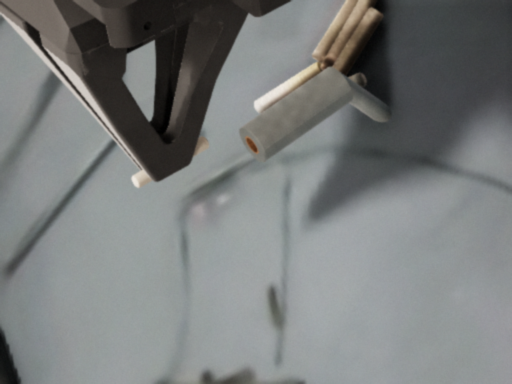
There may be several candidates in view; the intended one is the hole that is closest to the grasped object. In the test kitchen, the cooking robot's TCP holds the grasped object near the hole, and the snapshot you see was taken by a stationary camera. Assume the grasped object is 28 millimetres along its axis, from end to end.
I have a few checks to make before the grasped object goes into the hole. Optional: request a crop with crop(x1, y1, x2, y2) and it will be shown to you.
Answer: crop(90, 30, 290, 230)
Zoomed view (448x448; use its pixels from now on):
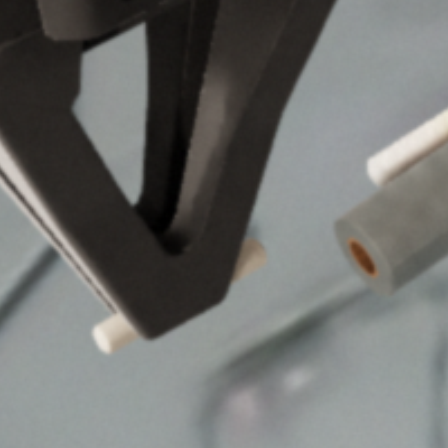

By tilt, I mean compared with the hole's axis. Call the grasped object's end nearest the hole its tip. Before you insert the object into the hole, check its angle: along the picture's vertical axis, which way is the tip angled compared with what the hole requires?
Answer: Down

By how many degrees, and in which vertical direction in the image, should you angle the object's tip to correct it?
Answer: 4° up

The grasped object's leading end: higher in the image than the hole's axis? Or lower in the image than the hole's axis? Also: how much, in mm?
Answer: 9 mm higher

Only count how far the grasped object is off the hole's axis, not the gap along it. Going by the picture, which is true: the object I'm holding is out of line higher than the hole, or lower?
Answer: higher
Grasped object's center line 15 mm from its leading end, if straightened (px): (177, 306)
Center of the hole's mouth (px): (362, 258)
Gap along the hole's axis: 13 mm
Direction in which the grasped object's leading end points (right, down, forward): [0.80, -0.47, 0.37]
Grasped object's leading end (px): (259, 250)

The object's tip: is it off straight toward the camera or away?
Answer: Away, by 4°.

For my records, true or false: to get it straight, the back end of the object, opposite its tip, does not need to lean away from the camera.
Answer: False
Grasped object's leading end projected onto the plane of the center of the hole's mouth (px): (327, 203)
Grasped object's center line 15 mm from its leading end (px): (175, 298)
